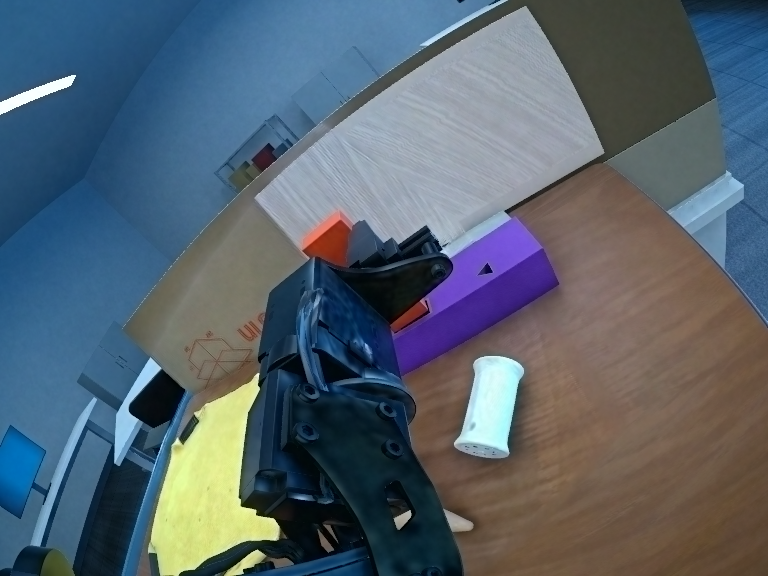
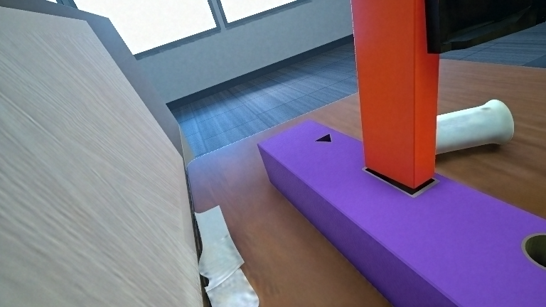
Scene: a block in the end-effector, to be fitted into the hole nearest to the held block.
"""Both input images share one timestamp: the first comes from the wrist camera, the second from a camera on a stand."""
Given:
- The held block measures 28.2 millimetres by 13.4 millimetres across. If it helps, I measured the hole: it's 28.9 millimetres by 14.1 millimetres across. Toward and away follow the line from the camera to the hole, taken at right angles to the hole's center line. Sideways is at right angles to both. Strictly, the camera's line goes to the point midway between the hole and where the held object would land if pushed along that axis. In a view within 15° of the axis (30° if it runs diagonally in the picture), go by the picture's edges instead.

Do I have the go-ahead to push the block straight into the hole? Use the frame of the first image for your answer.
No. Tilt the block's rear end 4° further from the camera, pivoting on its leading end. Turn it 3° clockwise, as seen from its rear end. Then push it straight in.

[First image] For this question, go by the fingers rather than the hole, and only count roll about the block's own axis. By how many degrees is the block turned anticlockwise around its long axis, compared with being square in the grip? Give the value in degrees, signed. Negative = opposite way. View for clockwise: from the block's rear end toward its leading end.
1

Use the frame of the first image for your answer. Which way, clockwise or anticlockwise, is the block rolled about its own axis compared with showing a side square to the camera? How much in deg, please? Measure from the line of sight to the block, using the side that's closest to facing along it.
clockwise, 19°
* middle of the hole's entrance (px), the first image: [410, 316]
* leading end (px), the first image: [409, 315]
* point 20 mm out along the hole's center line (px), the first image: [393, 299]
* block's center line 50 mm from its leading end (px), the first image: [362, 270]
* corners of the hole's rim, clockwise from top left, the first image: [392, 320], [426, 299], [430, 312], [394, 334]
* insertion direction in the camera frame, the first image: [0.60, 0.62, 0.51]
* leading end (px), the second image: [397, 171]
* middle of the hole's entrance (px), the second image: [397, 174]
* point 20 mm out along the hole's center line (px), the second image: [394, 137]
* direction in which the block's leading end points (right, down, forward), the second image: [0.22, 0.87, 0.44]
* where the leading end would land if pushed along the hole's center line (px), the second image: [397, 174]
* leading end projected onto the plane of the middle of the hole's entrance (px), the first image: [410, 316]
